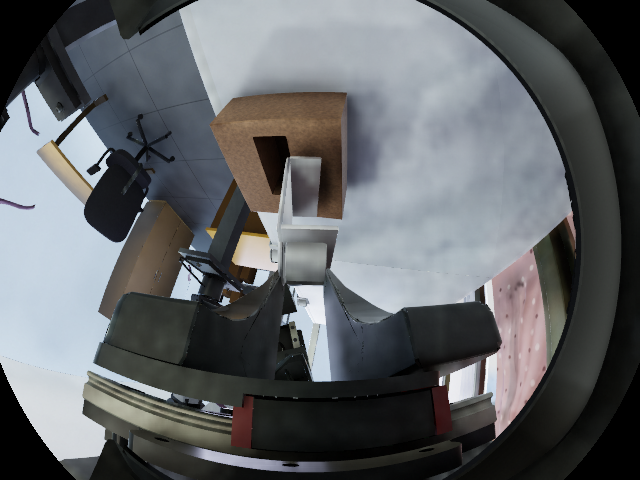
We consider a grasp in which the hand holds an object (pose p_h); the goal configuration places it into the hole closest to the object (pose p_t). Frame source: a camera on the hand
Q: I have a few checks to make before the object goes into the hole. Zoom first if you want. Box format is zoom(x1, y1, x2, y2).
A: zoom(190, 80, 440, 330)
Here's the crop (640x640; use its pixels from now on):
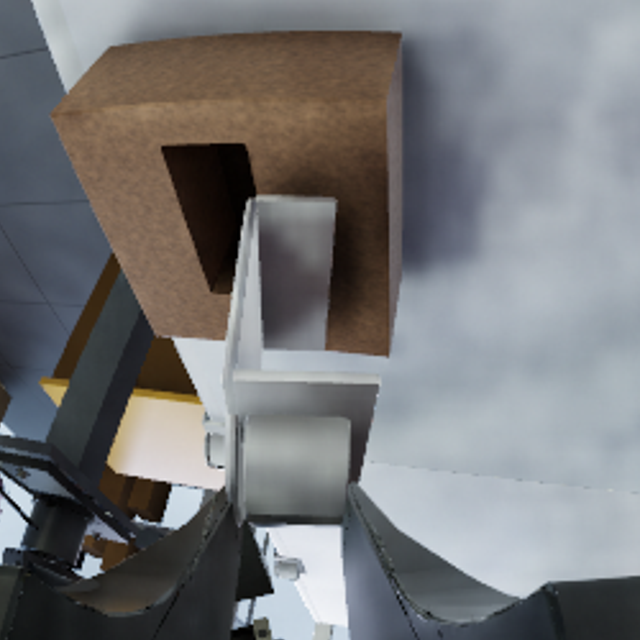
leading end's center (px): [290, 278]
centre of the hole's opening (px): [225, 228]
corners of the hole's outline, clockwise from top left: [159, 145], [245, 143], [280, 298], [211, 293]
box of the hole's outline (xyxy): [159, 143, 280, 298]
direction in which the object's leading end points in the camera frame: [-0.01, -0.83, 0.56]
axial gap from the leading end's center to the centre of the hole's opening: 8.3 mm
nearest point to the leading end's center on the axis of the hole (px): [217, 248]
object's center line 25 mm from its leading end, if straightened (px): [270, 347]
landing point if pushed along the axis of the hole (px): [296, 257]

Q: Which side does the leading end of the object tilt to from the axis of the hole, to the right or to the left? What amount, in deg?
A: 8.4° left

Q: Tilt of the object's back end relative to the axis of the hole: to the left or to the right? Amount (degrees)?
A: 8.4° right

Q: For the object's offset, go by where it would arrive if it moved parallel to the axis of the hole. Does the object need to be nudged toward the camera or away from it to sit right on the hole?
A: Toward it

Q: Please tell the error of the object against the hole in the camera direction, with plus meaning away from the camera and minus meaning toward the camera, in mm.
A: +2.3 mm

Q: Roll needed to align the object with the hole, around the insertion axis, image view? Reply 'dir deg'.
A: ccw 7.5

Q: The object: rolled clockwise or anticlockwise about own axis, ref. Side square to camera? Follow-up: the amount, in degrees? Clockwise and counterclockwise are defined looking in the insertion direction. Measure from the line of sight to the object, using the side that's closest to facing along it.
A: 1.9° anticlockwise

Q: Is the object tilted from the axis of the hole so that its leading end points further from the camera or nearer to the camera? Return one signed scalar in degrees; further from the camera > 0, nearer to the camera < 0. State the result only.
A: 7.9

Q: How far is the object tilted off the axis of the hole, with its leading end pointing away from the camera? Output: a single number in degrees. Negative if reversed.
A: 7.9
